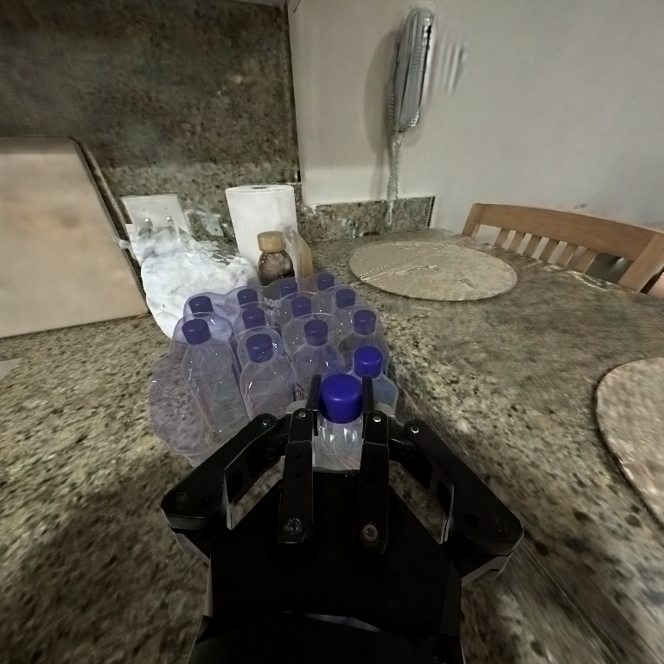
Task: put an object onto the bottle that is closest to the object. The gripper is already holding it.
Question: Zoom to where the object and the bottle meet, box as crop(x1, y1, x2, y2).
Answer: crop(300, 370, 400, 470)
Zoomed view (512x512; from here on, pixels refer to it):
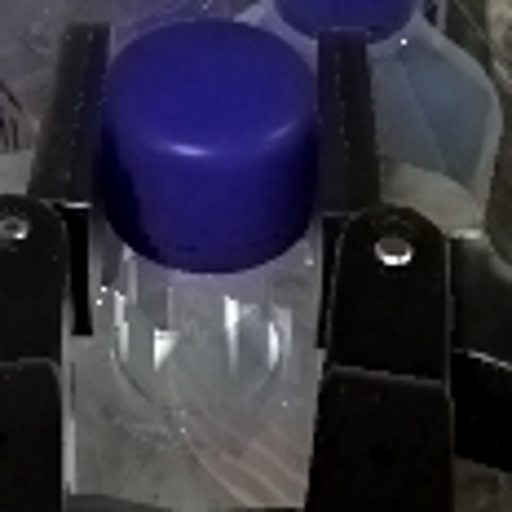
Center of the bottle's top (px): (195, 272)
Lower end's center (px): (208, 193)
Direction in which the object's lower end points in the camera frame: [0.00, 0.89, 0.45]
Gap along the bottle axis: 17.9 mm
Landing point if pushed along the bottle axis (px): (208, 272)
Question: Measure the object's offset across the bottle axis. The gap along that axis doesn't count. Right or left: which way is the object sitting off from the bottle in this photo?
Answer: right
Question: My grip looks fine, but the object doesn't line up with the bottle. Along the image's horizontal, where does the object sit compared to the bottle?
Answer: To the right of it.
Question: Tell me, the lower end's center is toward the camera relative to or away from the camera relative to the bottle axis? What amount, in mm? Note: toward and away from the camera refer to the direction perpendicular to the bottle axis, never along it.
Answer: 0.0 mm
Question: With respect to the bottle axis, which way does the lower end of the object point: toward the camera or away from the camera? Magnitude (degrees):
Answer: 9° toward
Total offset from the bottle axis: 1.8 mm
